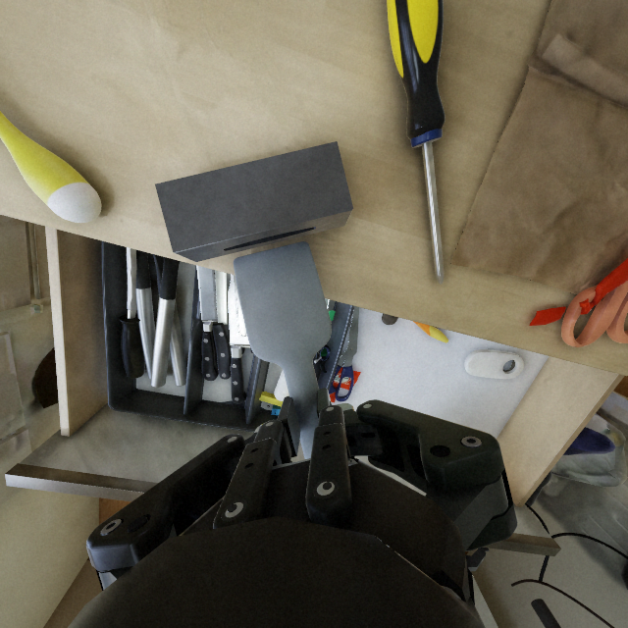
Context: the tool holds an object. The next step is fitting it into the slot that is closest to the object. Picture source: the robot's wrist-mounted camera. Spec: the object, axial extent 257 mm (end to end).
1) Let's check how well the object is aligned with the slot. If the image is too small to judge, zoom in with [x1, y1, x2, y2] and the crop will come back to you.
[80, 170, 410, 500]
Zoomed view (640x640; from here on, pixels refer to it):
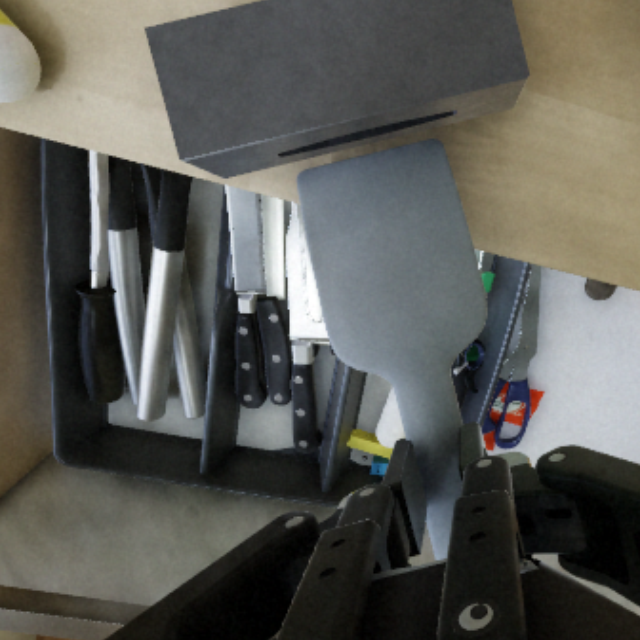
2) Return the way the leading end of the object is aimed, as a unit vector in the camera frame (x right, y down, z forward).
[-0.25, -0.97, 0.07]
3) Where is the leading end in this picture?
x=367, y=153
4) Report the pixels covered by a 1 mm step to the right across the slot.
3.0
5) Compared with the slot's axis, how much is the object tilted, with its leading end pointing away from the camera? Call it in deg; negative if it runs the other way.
5.8
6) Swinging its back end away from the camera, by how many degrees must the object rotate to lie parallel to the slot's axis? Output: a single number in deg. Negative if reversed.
5.8
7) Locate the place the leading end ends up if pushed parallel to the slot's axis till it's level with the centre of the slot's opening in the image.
x=365, y=146
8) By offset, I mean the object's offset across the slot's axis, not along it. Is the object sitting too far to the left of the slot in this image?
Yes
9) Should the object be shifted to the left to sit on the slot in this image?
No
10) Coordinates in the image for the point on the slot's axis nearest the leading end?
x=370, y=141
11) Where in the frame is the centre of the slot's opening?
x=368, y=133
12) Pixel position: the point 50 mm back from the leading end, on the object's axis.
x=401, y=288
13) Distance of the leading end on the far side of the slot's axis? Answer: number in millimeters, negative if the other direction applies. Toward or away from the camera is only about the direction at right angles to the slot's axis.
14.2
